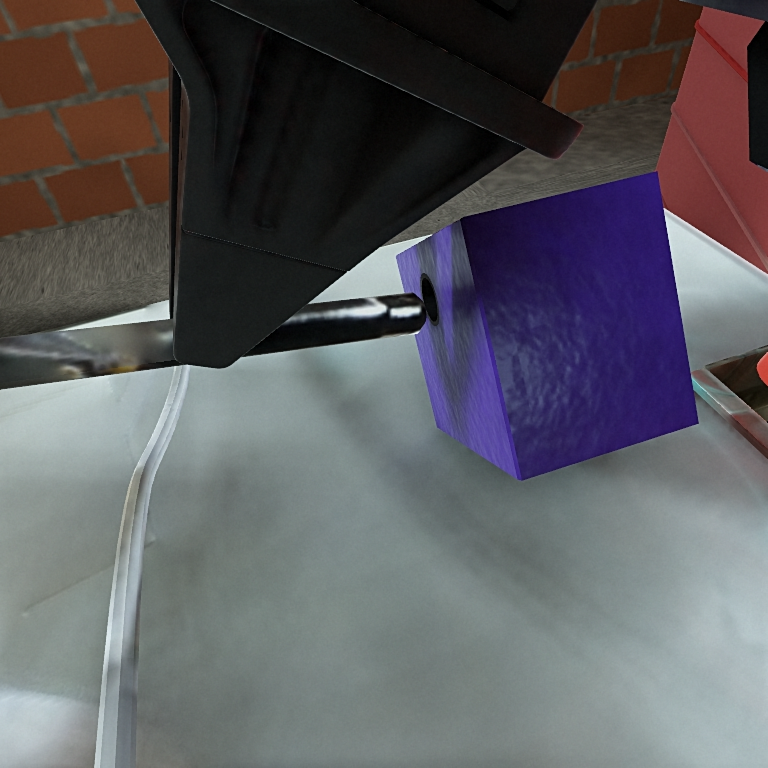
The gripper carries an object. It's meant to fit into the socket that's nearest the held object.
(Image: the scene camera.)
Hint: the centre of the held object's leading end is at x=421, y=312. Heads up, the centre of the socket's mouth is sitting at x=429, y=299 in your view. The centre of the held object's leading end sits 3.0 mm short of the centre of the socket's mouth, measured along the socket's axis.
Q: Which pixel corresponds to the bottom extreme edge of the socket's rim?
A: x=434, y=321

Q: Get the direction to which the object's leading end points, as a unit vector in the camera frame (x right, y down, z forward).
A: [0.94, -0.15, 0.29]

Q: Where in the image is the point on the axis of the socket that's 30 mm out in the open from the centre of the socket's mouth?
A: x=309, y=331

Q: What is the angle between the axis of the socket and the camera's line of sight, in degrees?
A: 74°

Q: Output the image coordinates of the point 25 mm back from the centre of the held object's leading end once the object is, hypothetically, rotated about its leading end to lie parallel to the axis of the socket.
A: x=320, y=338

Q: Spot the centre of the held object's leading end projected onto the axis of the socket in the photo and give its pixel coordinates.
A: x=417, y=302

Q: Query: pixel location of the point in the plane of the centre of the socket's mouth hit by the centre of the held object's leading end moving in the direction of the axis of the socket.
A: x=433, y=309

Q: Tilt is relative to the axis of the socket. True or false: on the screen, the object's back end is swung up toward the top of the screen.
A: True

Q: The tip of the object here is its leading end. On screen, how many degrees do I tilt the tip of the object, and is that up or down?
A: 7°, up

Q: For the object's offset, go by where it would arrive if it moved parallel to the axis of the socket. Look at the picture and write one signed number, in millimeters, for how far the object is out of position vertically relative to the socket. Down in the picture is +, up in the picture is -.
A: +2.4 mm

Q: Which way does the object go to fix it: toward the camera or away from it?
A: Away from the camera, 1.3 mm.

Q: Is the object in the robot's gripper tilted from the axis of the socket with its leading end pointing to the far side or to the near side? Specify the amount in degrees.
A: far side, 7°

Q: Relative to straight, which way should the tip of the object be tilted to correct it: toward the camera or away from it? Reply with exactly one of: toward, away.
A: toward

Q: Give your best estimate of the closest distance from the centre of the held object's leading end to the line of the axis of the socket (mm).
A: 2.8 mm
